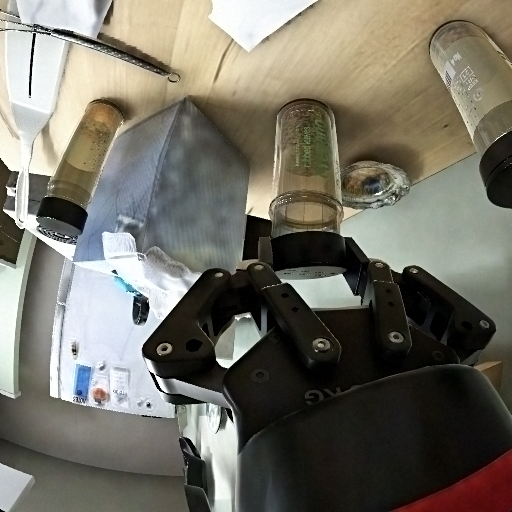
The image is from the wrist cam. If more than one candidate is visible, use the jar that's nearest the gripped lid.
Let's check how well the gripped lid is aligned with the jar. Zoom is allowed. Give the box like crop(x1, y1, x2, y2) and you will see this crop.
crop(240, 170, 380, 310)
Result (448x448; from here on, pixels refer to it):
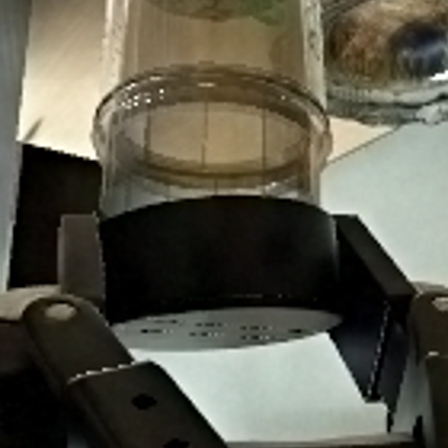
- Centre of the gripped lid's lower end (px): [210, 235]
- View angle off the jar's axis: 70°
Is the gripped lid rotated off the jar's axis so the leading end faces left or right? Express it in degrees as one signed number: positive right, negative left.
-6
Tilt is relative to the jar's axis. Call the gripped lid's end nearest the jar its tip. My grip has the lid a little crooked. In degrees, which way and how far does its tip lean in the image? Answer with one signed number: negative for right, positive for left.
6°
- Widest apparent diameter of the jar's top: 220 px
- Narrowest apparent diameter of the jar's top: 77 px
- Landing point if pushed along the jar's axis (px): [210, 218]
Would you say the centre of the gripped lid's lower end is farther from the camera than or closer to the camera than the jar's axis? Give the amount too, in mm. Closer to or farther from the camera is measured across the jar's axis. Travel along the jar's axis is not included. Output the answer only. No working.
Farther, 4 mm
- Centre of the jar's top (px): [209, 211]
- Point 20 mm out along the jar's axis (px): [205, 311]
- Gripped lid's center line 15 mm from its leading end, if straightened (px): [207, 308]
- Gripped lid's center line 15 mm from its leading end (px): [215, 308]
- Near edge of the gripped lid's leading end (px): [212, 194]
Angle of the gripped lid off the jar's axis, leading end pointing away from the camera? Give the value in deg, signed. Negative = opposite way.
-3
